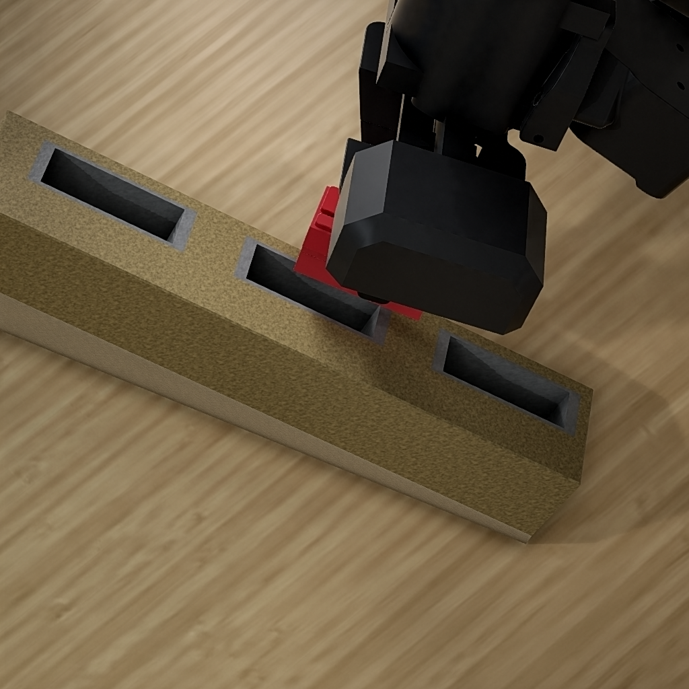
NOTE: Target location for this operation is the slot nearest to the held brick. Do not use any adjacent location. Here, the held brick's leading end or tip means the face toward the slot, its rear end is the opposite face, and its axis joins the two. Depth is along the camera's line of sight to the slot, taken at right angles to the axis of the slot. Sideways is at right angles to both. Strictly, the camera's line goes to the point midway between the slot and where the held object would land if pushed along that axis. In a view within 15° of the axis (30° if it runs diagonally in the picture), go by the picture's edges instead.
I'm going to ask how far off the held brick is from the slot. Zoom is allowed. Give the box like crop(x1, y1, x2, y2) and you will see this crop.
crop(210, 160, 530, 480)
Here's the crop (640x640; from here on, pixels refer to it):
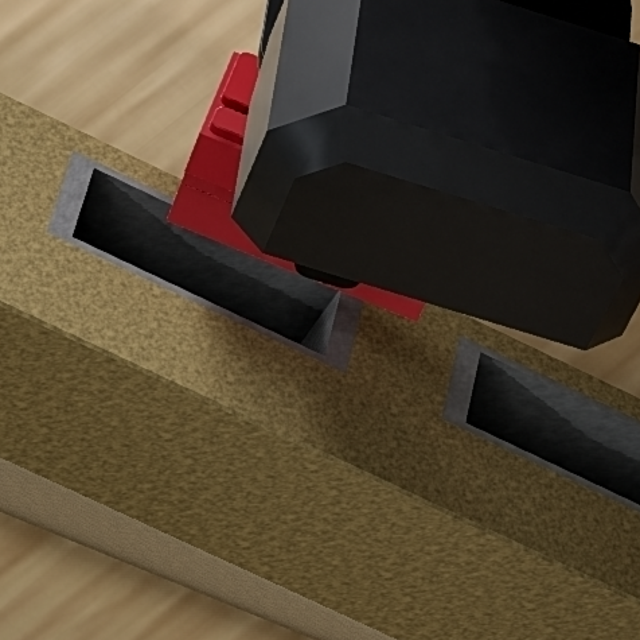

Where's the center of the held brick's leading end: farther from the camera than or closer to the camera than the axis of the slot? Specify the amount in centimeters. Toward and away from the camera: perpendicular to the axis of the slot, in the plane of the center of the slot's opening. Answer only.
farther, 1.06 cm

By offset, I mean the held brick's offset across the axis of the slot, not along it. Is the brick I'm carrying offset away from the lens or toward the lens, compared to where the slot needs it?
It's offset away from the lens.

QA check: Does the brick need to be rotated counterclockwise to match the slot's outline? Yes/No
Yes

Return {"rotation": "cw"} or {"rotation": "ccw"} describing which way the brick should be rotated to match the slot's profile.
{"rotation": "ccw"}

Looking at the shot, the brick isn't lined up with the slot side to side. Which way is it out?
Right

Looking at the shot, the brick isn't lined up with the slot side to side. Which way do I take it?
Left
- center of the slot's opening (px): (209, 261)
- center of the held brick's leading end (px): (301, 243)
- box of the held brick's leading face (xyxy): [166, 166, 435, 322]
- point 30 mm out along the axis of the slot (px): (280, 158)
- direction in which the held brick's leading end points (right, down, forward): [-0.29, 0.67, 0.69]
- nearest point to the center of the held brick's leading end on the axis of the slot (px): (224, 239)
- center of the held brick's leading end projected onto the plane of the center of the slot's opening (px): (286, 266)
